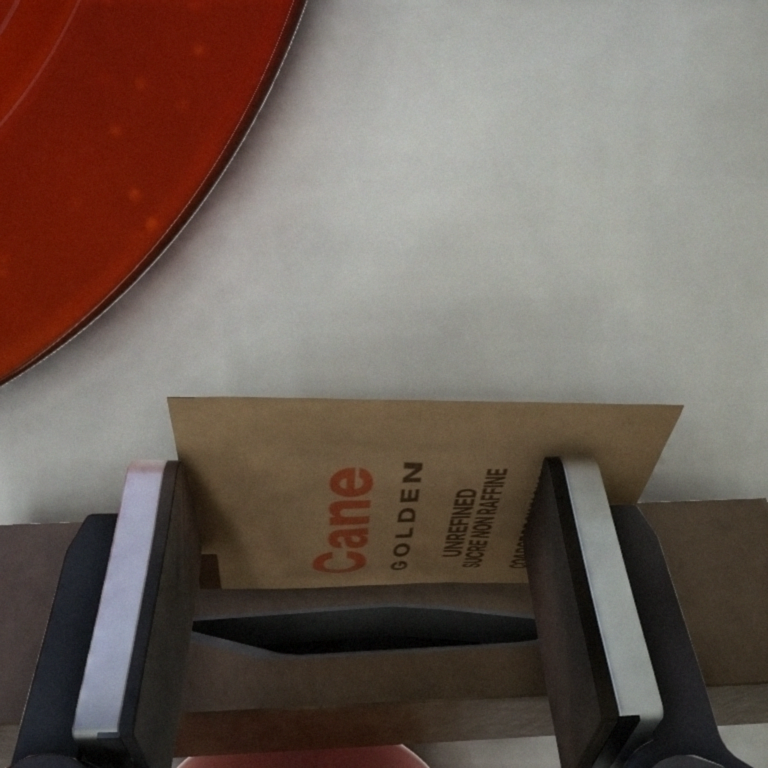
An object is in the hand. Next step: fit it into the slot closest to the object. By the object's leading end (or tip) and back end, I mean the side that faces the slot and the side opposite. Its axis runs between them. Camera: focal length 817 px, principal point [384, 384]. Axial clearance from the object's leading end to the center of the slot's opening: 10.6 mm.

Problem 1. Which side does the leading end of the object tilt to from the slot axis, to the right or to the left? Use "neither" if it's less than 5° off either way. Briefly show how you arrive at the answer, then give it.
Leading end at [404, 584]
30 mm back along its center line: [422, 464]
If it were straight, that would be at [418, 471]
The difference has a component of 2.7 px to the right
At about 7.52 px/mm, that's 2.7 / 7.52 = 0.4 mm
Its back end leans asin(0.4 / 30) = 1° that way, so its leading end points to the left
Answer: neither

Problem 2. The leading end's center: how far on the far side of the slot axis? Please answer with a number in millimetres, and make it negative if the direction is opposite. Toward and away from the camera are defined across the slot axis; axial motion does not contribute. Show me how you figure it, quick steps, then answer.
Leading end at [404, 584], slot at [396, 627]
Gap along the axis ≈ 10.6 mm
Pushed straight in, it lands at [400, 615]
Its miss has a component of 12.1 px further from the camera
Scale that way ≈ 5.52 px/mm
Offset = 12.1 / 5.52 = 2.2 mm
Answer: +2.2

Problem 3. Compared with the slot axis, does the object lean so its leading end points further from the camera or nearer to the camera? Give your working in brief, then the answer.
If it were straight, the object would be seen about 29° from end-on
It's seen about 32° from end-on
Its back end leans 32 - 29 = 3° further from the camera, so its leading end points nearer to the camera
Answer: nearer

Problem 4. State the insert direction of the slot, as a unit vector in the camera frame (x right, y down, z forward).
[-0.05, 0.68, 0.73]

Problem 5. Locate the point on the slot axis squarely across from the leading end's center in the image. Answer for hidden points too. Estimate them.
[400, 596]

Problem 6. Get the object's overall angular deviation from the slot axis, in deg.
2
